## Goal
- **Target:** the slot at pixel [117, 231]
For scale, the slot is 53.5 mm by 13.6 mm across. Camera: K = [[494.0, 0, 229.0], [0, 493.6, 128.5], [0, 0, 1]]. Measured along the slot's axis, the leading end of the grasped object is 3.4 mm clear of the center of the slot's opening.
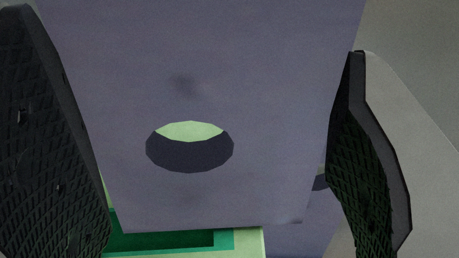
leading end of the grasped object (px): x=212, y=213
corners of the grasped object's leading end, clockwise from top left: x=126, y=203, x=297, y=194, x=302, y=223, x=123, y=233
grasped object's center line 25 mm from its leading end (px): x=207, y=162
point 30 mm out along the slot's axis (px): x=91, y=159
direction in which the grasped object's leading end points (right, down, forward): [0.02, 0.62, 0.79]
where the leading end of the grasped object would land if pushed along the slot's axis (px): x=213, y=220
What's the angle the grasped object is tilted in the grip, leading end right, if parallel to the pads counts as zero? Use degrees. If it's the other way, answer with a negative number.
1
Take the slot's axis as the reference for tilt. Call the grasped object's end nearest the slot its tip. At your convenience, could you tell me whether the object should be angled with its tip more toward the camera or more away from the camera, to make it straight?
Toward
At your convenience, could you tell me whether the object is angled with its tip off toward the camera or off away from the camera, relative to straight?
Away
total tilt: 8°
